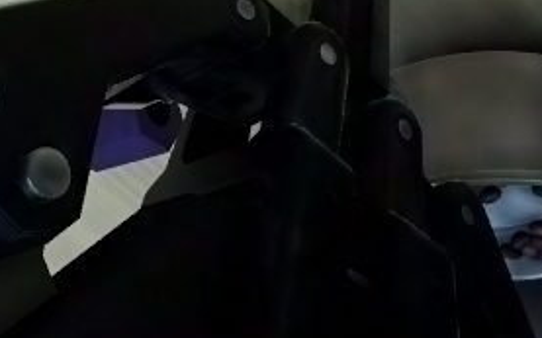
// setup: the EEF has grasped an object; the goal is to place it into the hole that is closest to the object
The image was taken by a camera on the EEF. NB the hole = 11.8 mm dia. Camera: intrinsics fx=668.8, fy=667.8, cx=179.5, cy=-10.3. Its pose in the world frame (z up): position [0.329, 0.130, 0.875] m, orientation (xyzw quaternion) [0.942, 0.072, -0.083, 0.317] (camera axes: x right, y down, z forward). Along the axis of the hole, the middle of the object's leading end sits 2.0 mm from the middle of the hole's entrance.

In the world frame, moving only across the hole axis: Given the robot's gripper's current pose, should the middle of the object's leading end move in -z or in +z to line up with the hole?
+z
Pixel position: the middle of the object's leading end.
(161, 87)
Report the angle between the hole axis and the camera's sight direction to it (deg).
57°
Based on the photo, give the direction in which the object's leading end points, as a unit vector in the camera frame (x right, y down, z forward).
[-0.69, 0.54, 0.47]
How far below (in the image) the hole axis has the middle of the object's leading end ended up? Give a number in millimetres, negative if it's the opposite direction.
-3.9
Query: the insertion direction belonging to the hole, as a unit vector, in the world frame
[-0.79, -0.61, 0.00]
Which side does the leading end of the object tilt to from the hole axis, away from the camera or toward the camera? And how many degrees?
Away, 4°
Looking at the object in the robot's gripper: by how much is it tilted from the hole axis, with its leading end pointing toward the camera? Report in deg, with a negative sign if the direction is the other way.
-4
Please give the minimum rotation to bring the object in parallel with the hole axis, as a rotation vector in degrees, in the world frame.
[3, -4, -13]
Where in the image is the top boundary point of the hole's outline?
(150, 83)
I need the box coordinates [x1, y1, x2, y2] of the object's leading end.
[147, 72, 174, 104]
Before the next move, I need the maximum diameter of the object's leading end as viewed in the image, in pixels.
36 px
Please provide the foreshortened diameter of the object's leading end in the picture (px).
20 px
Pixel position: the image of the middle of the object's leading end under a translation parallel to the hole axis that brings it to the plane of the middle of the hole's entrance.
(155, 89)
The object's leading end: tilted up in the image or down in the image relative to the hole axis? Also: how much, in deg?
Down, 14°
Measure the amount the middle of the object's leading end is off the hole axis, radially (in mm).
4.0 mm
